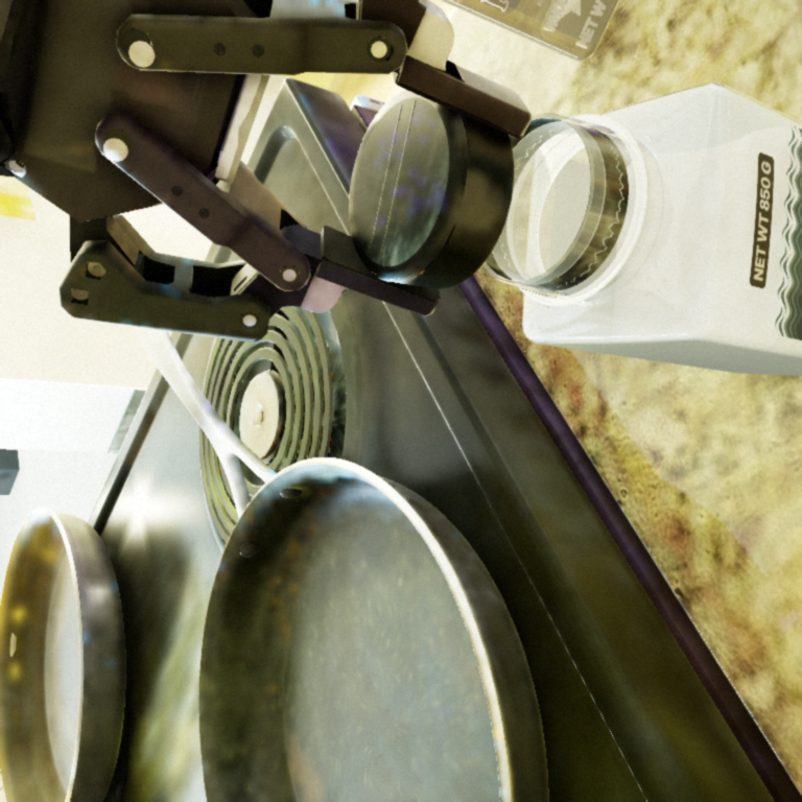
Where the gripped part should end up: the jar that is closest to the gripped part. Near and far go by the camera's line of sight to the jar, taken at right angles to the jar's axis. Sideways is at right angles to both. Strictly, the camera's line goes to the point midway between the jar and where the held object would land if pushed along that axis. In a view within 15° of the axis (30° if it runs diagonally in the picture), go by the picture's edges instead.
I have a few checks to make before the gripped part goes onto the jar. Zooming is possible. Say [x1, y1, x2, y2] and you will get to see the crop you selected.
[310, 30, 660, 380]
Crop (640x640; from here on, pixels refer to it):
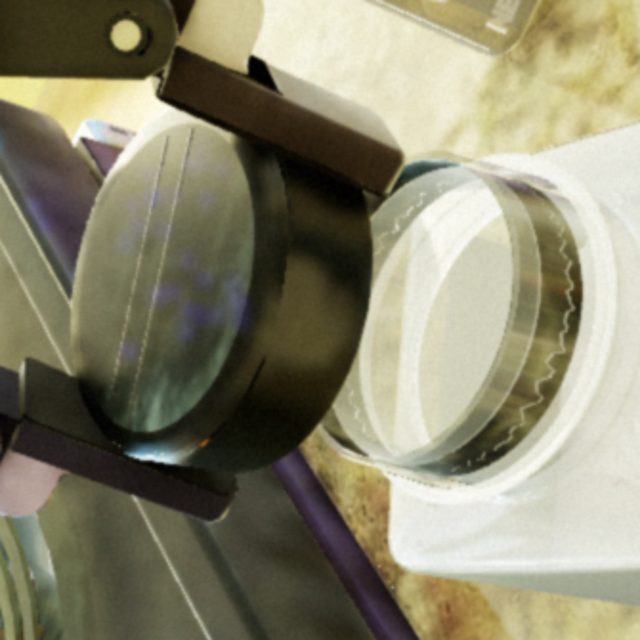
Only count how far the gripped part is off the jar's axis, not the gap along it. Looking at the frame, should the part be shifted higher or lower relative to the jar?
Higher
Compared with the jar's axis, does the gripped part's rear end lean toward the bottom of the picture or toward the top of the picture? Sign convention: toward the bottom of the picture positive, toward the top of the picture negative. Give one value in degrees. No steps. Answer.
1
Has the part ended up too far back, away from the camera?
Yes
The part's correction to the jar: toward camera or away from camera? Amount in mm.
Toward camera, 19.6 mm.
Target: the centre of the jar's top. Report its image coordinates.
[398, 310]
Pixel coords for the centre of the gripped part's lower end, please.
[259, 303]
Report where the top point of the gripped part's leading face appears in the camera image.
[303, 128]
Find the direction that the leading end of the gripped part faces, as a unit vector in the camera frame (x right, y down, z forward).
[0.82, 0.05, 0.57]
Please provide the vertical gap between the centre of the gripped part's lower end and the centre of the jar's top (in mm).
11.7 mm
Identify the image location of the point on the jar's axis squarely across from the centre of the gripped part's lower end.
[343, 295]
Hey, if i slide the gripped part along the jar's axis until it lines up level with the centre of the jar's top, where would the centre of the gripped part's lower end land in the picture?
[313, 317]
